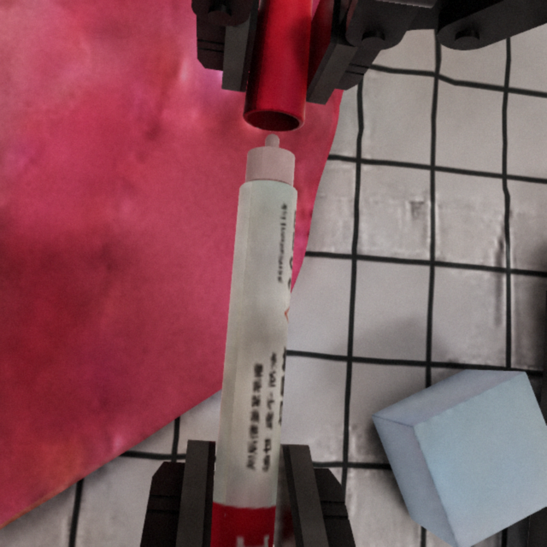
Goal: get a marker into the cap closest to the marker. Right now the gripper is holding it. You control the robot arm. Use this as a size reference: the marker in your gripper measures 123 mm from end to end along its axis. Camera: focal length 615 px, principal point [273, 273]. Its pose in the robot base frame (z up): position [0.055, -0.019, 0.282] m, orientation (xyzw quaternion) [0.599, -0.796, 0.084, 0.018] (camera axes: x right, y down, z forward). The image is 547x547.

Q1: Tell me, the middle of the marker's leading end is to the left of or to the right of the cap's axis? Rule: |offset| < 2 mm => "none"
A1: none

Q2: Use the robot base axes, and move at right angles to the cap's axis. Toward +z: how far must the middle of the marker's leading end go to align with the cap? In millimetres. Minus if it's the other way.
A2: -0.1

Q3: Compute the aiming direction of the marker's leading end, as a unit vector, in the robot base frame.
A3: [0.93, -0.36, -0.06]

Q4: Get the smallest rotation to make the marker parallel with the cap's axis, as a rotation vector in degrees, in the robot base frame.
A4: [-1, -4, -1]

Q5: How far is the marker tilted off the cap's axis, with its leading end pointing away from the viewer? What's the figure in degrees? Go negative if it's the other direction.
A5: 3.7

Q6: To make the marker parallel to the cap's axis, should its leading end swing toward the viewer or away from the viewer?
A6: toward

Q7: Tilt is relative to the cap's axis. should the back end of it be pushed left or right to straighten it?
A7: left

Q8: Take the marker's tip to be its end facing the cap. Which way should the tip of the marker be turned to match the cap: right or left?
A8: Right

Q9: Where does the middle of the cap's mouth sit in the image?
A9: [273, 121]

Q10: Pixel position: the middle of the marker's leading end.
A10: [272, 134]

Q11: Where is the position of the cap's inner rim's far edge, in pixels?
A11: [272, 130]

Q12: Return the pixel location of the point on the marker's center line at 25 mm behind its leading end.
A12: [265, 225]

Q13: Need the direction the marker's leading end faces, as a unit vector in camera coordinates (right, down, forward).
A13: [0.07, -0.98, 0.19]

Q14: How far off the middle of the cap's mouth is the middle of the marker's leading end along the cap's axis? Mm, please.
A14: 3.5 mm

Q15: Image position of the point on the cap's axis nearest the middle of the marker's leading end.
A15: [271, 134]

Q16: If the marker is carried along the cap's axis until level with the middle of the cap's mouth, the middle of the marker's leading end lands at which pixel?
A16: [274, 121]
